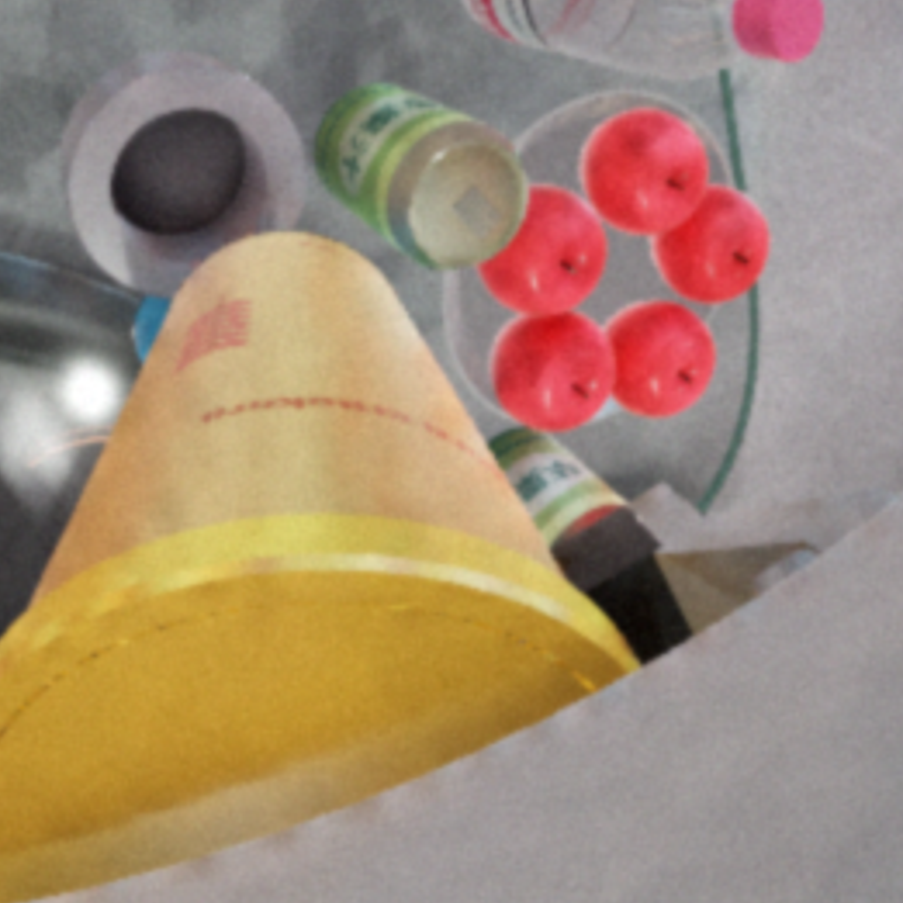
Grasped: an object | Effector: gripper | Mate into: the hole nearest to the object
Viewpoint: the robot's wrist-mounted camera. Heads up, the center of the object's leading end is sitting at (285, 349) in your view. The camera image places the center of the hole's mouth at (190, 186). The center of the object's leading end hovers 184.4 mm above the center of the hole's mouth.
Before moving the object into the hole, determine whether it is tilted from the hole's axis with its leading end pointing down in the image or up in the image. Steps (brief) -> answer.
Leading end at (285, 349)
50 mm back along its center line: (288, 404)
If it were straight, that would be at (347, 434)
The difference has a component of 32.9 px up in the image
At about 3.71 px/mm, that's 32.9 / 3.71 = 8.9 mm
Its rear end leans asin(8.9 / 50) = 10° that way, so its leading end points down in the image
Final answer: down

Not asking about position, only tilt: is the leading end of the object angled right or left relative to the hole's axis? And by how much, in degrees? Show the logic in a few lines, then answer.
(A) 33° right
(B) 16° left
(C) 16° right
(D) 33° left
Leading end at (285, 349)
50 mm back along its center line: (288, 404)
If it were straight, that would be at (347, 434)
The difference has a component of 57.3 px left
At about 4.17 px/mm, that's 57.3 / 4.17 = 13.7 mm
Its rear end leans asin(13.7 / 50) = 16° that way, so its leading end points right
Final answer: C

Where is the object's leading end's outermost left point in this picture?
(162, 353)

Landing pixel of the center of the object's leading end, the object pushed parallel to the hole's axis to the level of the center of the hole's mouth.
(165, 179)
